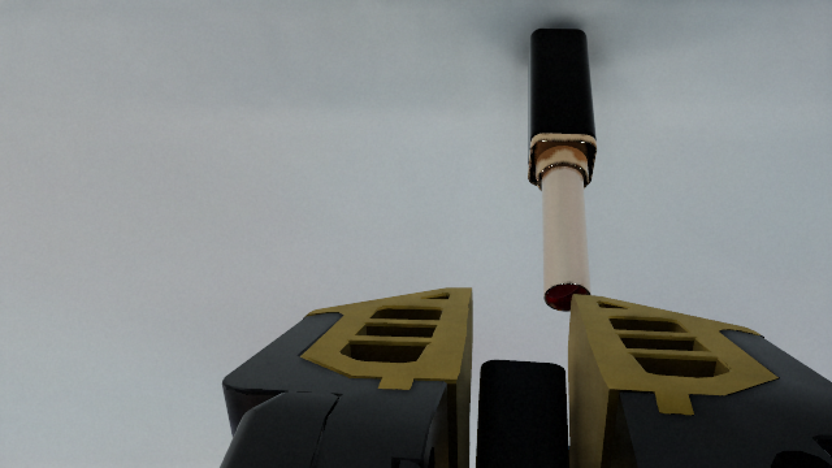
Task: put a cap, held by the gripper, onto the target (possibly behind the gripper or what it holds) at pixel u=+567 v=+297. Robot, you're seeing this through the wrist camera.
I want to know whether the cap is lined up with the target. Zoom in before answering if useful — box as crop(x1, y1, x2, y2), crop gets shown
crop(370, 178, 660, 468)
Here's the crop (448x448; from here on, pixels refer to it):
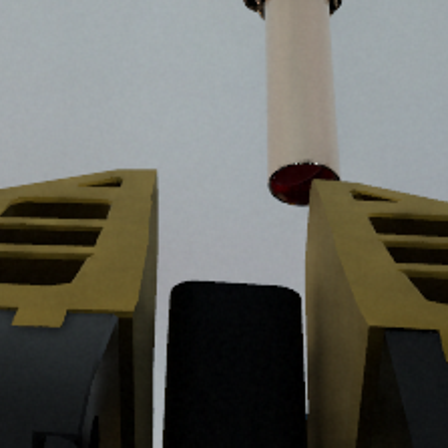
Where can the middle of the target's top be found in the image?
[304, 185]
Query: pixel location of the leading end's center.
[232, 318]
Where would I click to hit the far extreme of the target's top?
[303, 207]
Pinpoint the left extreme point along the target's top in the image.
[266, 185]
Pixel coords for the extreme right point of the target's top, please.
[342, 185]
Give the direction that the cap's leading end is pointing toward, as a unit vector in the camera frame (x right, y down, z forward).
[0.10, -0.73, 0.67]
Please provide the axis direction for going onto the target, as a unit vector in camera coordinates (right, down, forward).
[0.10, -0.73, 0.67]
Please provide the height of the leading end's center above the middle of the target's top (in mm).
19.9 mm
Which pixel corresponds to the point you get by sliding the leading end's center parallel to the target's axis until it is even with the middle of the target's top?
[233, 182]
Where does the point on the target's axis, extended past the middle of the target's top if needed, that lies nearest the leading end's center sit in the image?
[310, 322]
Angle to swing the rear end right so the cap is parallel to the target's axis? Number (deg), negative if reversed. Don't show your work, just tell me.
0
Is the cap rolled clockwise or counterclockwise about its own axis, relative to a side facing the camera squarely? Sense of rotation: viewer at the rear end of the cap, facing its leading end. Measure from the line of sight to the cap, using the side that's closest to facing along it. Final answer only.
clockwise
